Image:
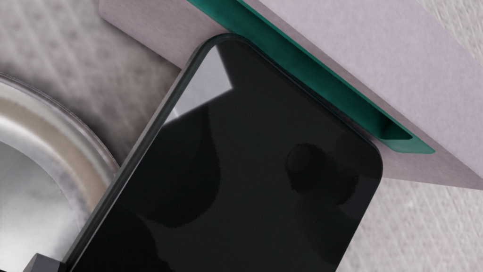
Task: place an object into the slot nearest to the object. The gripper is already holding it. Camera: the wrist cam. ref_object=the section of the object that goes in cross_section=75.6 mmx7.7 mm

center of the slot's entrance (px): (301, 67)
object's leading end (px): (314, 97)
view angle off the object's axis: 71 degrees
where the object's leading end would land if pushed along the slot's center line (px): (315, 94)
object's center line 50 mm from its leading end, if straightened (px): (241, 251)
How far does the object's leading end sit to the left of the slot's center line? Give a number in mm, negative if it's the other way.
-7.1
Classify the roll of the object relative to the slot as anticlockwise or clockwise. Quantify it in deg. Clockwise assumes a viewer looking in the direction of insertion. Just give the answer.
clockwise, 5 degrees
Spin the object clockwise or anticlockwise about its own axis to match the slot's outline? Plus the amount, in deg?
anticlockwise, 5 degrees
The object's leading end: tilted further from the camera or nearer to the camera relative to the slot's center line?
nearer
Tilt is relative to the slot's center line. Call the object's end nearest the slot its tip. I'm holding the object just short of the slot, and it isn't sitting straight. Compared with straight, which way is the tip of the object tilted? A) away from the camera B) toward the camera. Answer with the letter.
B
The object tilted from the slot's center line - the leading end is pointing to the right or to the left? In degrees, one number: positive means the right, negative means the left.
4
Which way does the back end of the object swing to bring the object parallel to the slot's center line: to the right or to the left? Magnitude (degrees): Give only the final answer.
right, 4 degrees
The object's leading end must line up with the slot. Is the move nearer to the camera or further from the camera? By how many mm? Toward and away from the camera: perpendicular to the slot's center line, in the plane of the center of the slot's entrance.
nearer, 12.6 mm
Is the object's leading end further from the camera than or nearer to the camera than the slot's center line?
further
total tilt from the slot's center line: 5 degrees
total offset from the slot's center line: 14.5 mm
